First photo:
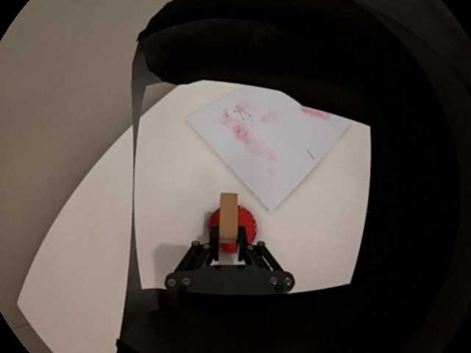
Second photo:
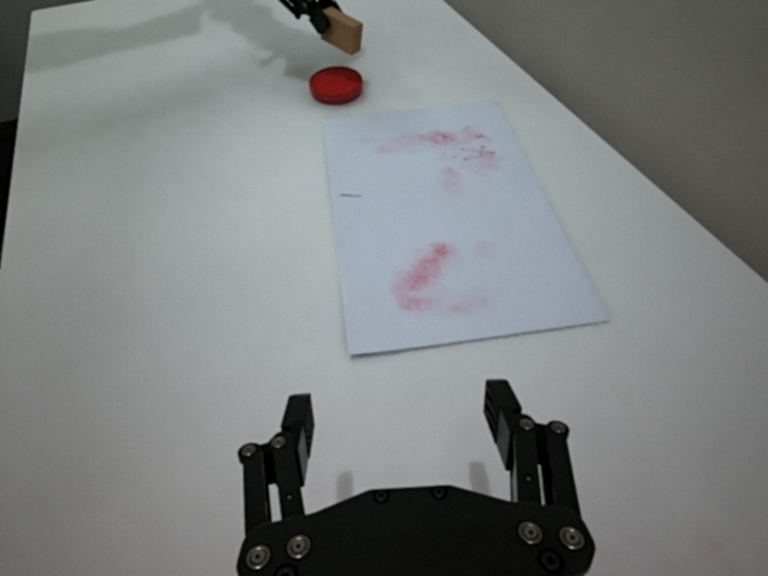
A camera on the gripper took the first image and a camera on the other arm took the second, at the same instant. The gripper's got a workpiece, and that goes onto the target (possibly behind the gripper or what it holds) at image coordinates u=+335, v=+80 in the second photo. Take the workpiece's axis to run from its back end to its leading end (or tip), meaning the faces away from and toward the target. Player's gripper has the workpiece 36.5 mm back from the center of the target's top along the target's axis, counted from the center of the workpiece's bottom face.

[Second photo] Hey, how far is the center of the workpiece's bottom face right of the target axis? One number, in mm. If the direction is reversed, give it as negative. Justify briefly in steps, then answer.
Leading end at (340,44), target at (335,80)
Gap along the axis ≈ 36.5 mm
Pushed straight on, it lands at (344,76)
Its miss has a component of 8.7 px right
Scale that way ≈ 0.84 px/mm
Offset = 8.7 / 0.84 = 10.4 mm
Final answer: 10.4

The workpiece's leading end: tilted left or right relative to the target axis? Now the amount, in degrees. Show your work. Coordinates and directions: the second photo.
Leading end at (340,44)
20 mm back along its center line: (341,26)
If it were straight, that would be at (338,25)
The difference has a component of 3.0 px right
At about 0.92 px/mm, that's 3.0 / 0.92 = 3.3 mm
Its back end leans asin(3.3 / 20) = 9° that way, so its leading end points left
Final answer: Left, 9 degrees

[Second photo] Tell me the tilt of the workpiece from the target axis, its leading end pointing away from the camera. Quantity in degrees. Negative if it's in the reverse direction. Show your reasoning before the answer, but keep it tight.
If it were straight, the workpiece would be seen about 64° from end-on
It's seen about 63° from end-on
Its back end leans 64 - 63 = 1° closer to the camera, so its leading end points farther from the camera
Final answer: 1

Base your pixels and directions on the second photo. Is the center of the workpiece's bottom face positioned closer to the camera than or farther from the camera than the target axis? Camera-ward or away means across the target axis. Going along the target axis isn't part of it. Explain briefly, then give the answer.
Leading end at (340,44), target at (335,80)
Gap along the axis ≈ 36.5 mm
Pushed straight on, it lands at (344,76)
Its miss has a component of 3.4 px farther from the camera
Scale that way ≈ 0.46 px/mm
Offset = 3.4 / 0.46 = 7.4 mm
Final answer: Farther

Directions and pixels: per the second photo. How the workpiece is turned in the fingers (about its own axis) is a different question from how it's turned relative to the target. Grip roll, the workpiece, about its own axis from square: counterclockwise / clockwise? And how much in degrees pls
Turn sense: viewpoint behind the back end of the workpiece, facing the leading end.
Clockwise, 1 degree
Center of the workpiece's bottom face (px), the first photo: (227,222)
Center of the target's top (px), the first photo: (233,228)
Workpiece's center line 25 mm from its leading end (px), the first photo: (228,216)
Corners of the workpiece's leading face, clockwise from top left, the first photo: (220,203), (235,203), (235,243), (218,242)
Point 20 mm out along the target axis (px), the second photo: (333,63)
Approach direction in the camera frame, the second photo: [0.03, 0.57, 0.82]
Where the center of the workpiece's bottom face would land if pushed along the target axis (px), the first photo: (223,226)

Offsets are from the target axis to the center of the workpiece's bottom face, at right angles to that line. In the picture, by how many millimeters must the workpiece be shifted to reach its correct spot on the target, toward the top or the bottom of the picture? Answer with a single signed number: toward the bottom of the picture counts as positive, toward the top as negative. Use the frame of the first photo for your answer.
+2.9 mm

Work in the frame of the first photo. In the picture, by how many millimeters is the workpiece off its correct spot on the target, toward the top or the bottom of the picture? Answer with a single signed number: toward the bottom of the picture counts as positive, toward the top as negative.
-2.9 mm
